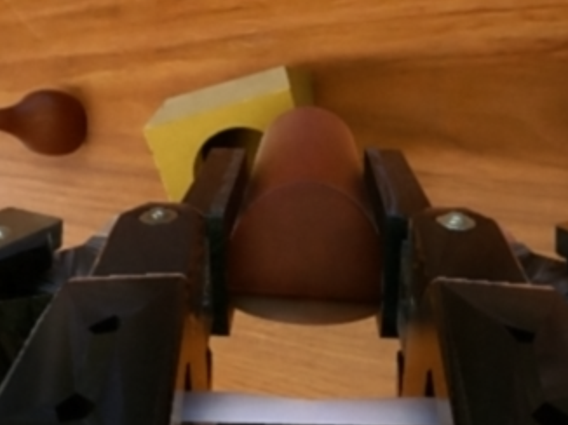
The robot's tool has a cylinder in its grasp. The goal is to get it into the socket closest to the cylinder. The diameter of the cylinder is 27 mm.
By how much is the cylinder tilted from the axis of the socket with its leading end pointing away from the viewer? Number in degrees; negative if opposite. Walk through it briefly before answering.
If it were straight, the cylinder would be seen about 18° from end-on
It's seen about 16° from end-on
Its back end leans 18 - 16 = 2° toward the viewer, so its leading end points away from the viewer
Answer: 2

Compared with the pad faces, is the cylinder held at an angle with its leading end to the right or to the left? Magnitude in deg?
right, 1°

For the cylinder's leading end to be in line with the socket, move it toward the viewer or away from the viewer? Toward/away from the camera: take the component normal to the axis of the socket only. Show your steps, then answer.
Leading end at (307, 153), socket at (241, 173)
Gap along the axis ≈ 2.1 mm
Pushed straight in, it lands at (306, 151)
Its miss has a component of 18.2 px toward the viewer
Scale that way ≈ 3.31 px/mm
Offset = 18.2 / 3.31 = 5.5 mm
Answer: away

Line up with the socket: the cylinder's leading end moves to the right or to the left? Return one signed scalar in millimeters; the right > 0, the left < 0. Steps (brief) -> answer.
Leading end at (307, 153), socket at (241, 173)
Gap along the axis ≈ 2.1 mm
Pushed straight in, it lands at (306, 151)
Its miss has a component of 66.9 px to the right
Scale that way ≈ 3.48 px/mm
Offset = 66.9 / 3.48 = 19.2 mm
Answer: -19.2

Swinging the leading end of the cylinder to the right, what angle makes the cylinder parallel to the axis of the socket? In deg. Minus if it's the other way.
-5

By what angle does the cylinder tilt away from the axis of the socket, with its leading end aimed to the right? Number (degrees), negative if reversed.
5
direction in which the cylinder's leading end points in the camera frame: [0.05, -0.35, 0.94]
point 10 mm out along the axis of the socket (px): (240, 186)
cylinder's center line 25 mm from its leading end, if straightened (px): (315, 184)
